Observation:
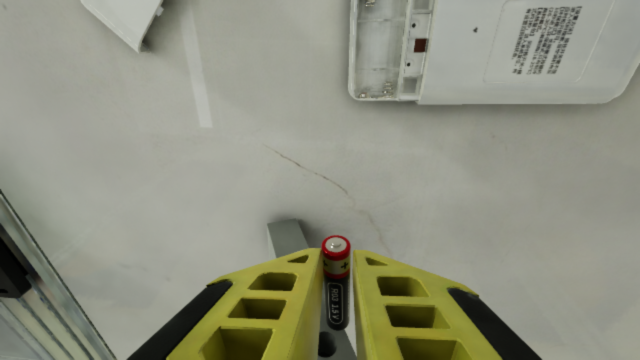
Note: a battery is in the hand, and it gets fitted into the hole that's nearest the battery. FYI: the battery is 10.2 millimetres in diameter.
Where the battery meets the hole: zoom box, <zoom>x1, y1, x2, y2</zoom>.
<zoom>290, 210, 440, 360</zoom>
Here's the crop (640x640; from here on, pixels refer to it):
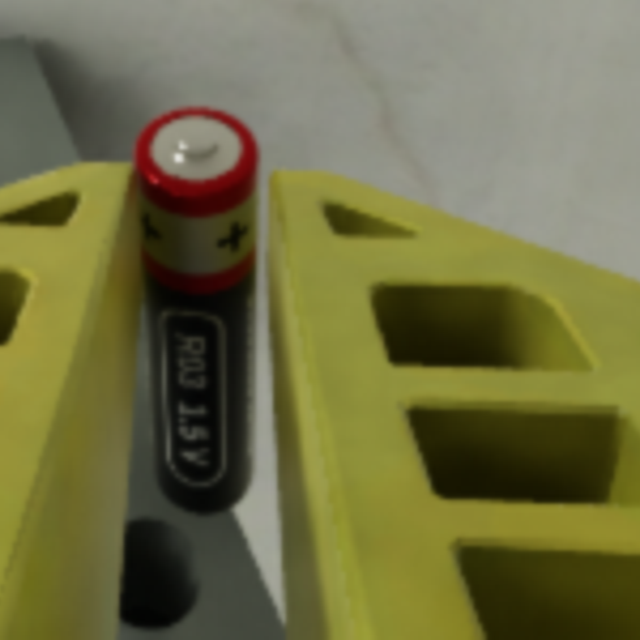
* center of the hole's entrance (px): (149, 571)
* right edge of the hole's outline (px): (202, 581)
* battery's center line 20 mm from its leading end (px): (200, 337)
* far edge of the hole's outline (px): (155, 518)
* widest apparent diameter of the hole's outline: 113 px
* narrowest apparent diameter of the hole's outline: 105 px
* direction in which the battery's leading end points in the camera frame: [0.05, 0.87, 0.50]
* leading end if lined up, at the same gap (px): (157, 486)
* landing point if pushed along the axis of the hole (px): (192, 554)
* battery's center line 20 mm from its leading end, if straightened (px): (220, 337)
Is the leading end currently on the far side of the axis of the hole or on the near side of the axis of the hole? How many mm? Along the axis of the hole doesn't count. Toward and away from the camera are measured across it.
2.6 mm to the far side
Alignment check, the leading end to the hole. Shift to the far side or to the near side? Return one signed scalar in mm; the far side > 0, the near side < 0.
-2.6
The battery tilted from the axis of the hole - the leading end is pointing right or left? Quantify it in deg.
5 degrees right
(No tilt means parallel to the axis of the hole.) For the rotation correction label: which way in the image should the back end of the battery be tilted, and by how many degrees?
Right, 5°
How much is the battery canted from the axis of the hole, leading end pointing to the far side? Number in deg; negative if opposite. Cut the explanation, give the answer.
1
